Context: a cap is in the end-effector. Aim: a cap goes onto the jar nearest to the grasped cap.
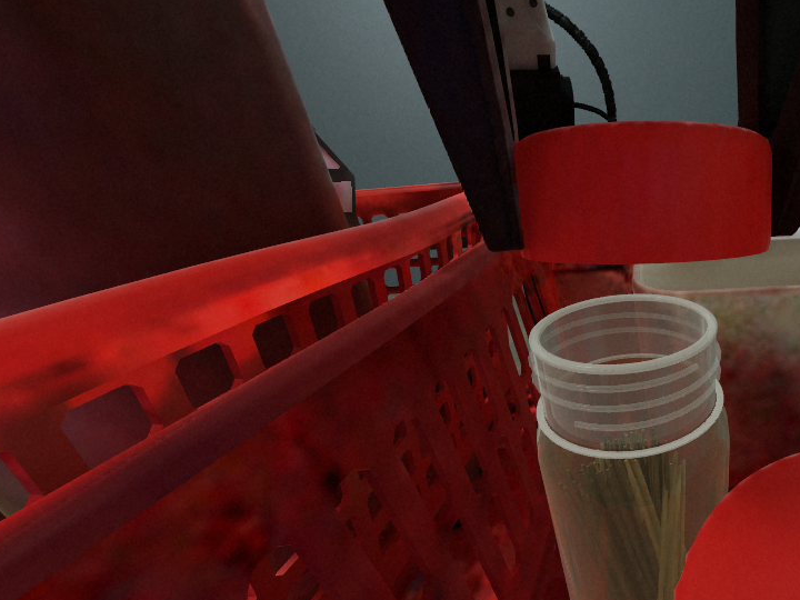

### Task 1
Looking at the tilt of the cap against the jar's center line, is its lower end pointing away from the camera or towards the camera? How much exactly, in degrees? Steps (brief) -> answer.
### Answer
Lower end at [645, 249]
10 mm back along its center line: [643, 189]
If it were straight, that would be at [642, 189]
The difference has a component of 0.9 px away from the camera
At about 0.63 px/mm, that's 0.9 / 0.63 = 1.4 mm
Its top leans asin(1.4 / 10) = 8° that way, so its lower end points towards the camera
Answer: towards, 8°
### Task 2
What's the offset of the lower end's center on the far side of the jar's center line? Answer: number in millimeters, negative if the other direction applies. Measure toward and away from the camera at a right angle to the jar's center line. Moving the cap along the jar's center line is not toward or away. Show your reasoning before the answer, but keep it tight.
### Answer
Lower end at [645, 249], jar at [623, 323]
Gap along the axis ≈ 12.7 mm
Pushed straight on, it lands at [650, 315]
Its miss has a component of 5.3 px away from the camera
Scale that way ≈ 2.0 px/mm
Offset = 5.3 / 2.0 = 2.6 mm
Answer: +2.6
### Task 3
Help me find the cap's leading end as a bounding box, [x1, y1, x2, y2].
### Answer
[520, 240, 769, 264]
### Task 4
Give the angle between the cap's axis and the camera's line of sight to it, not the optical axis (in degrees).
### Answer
85°
